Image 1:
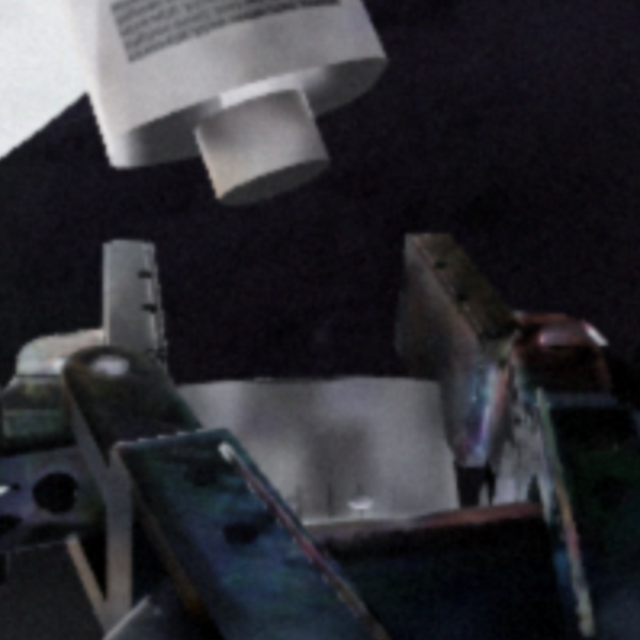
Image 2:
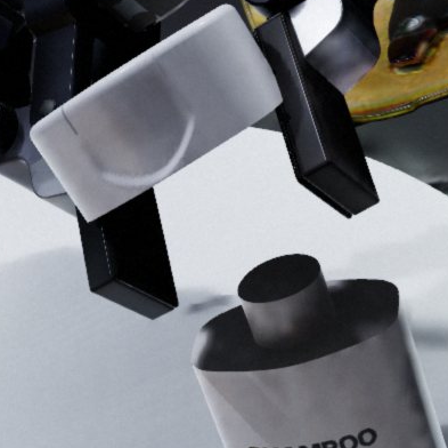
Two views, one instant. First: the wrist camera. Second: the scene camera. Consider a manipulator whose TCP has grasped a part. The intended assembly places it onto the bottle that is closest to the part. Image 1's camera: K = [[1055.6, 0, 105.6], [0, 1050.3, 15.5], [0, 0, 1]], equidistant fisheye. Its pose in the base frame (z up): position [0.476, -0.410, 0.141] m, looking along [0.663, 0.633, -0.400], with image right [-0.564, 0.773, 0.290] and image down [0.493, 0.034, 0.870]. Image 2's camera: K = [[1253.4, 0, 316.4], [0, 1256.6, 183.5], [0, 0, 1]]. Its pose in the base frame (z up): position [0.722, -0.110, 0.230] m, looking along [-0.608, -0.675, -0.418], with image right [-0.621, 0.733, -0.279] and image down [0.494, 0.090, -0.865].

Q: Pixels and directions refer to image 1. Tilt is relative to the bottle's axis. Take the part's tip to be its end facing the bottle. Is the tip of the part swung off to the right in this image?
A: Yes.
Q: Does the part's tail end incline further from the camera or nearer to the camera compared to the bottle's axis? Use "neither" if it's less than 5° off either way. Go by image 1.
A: nearer
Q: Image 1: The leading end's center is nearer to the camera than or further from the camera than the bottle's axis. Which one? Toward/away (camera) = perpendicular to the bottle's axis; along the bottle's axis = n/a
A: further
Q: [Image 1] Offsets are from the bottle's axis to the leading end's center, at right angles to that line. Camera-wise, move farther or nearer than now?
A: Nearer
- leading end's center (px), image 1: (290, 404)
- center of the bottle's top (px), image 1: (275, 183)
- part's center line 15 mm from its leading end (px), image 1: (295, 500)
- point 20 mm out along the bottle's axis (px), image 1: (319, 305)
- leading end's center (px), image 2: (187, 158)
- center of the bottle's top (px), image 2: (278, 277)
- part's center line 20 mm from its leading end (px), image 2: (130, 70)
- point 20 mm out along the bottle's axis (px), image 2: (249, 194)
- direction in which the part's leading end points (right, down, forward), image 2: [0.53, 0.83, 0.15]
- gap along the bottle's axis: 32.6 mm
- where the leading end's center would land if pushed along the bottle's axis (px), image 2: (238, 298)
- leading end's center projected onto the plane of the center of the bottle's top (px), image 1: (222, 207)
